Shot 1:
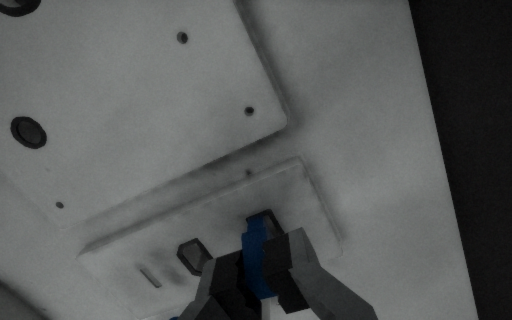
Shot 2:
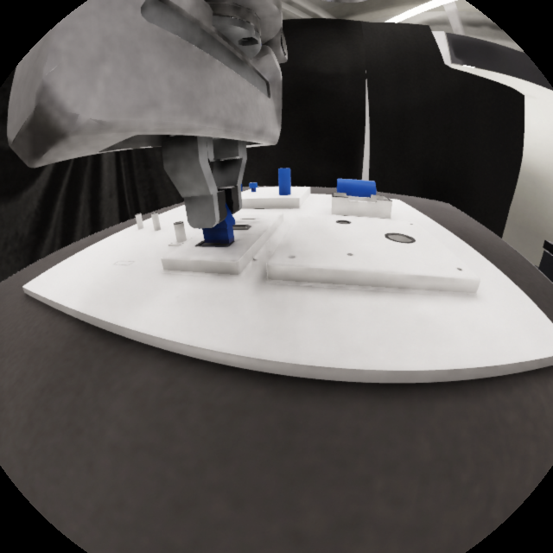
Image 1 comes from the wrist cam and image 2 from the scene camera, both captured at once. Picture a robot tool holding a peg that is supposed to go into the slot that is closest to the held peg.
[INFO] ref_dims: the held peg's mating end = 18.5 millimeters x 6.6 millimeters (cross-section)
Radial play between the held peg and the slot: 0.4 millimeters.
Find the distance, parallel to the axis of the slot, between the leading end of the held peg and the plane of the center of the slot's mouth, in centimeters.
0.08 cm

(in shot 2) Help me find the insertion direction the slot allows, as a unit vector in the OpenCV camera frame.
[0.04, 0.89, 0.46]

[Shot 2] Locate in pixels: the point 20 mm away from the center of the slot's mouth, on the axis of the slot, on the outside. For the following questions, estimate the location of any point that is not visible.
[210, 212]

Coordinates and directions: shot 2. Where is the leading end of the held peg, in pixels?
[219, 241]

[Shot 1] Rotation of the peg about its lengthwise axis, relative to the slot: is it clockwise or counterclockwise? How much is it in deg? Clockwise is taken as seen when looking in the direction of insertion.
Clockwise, 6°

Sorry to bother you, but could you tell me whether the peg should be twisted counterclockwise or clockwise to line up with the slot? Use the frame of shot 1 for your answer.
Counterclockwise

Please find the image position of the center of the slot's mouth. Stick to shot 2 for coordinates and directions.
[214, 243]

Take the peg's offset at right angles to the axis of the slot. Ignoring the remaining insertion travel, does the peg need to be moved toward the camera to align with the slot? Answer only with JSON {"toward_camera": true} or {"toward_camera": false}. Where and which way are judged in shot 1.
{"toward_camera": false}

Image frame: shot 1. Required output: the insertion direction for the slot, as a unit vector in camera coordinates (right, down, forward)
[0.04, -0.42, 0.91]

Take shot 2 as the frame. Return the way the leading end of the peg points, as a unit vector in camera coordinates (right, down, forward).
[0.08, 0.88, 0.46]

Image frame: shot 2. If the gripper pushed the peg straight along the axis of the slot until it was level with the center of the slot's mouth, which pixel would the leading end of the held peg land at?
[219, 242]

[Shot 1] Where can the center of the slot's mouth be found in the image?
[269, 234]

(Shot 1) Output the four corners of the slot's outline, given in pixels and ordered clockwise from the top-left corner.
[251, 220], [268, 214], [287, 247], [271, 252]

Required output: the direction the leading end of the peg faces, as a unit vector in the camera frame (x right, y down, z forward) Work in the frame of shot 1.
[0.02, -0.44, 0.90]

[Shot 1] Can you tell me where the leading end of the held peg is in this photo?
[263, 232]

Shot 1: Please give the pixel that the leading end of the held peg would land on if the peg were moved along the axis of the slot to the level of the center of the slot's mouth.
[263, 231]

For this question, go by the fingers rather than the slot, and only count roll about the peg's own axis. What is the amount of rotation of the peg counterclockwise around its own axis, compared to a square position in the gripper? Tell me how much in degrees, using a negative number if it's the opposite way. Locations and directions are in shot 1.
-5

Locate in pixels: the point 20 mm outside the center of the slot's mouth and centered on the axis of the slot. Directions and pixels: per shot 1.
[270, 273]

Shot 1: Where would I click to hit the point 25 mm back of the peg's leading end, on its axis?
[263, 285]

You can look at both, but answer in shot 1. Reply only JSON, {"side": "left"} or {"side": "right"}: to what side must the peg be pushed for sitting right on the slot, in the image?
{"side": "right"}

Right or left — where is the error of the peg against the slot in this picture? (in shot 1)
Left

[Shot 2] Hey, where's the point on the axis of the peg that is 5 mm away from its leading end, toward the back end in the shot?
[218, 233]
